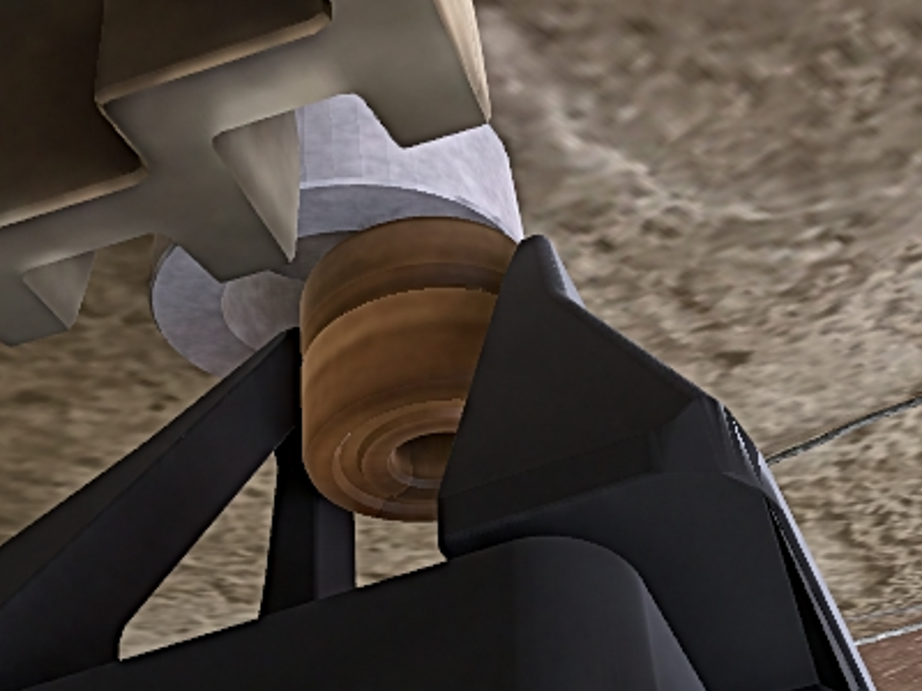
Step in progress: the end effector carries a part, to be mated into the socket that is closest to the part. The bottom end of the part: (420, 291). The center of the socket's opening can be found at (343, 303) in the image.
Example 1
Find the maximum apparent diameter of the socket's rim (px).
240
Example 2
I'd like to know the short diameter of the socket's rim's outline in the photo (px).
134
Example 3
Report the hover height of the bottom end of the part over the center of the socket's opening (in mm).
2.7
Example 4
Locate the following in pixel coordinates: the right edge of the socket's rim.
(462, 292)
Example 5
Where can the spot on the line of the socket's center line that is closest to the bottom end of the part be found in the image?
(343, 319)
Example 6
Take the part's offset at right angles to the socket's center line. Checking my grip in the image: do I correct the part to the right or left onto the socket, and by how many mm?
Left, 11.1 mm
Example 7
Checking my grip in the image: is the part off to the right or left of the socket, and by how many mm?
Right, 11.1 mm
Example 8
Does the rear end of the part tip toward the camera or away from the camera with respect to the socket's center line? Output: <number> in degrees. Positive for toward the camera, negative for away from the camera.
5
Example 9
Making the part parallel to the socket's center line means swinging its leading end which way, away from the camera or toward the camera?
Toward
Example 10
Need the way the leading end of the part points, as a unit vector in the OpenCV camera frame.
[-0.08, -0.67, 0.74]
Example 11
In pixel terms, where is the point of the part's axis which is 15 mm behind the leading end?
(430, 382)
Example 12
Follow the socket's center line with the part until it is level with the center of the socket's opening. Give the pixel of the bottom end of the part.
(418, 275)
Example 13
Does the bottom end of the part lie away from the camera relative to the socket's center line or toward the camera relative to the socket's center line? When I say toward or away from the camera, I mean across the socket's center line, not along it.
Toward
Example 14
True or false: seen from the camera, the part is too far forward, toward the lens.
True
